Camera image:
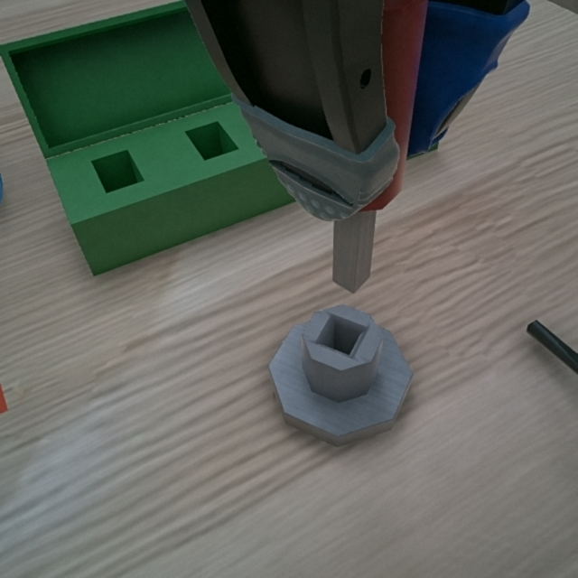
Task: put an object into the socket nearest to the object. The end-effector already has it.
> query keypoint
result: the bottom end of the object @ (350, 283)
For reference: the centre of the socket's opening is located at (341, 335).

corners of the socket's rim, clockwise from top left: (332, 315), (366, 328), (352, 357), (316, 342)
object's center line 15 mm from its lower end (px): (353, 244)
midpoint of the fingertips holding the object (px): (363, 174)
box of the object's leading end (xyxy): [332, 269, 368, 297]
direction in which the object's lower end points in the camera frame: [0.04, 0.64, 0.76]
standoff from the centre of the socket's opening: 0.027 m
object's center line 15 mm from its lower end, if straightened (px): (353, 245)
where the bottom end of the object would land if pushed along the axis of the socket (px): (346, 340)
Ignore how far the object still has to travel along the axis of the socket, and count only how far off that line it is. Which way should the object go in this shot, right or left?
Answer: It should go left.
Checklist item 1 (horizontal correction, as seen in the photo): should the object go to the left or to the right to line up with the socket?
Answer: Left
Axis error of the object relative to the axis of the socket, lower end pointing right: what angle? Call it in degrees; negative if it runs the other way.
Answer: 0.5
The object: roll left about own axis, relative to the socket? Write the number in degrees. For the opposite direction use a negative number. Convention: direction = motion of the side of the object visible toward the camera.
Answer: 12.1
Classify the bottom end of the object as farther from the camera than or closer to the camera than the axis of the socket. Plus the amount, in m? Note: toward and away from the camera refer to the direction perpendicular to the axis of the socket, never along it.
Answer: 0.002 m closer
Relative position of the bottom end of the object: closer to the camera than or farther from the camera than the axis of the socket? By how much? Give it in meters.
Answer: 0.002 m closer
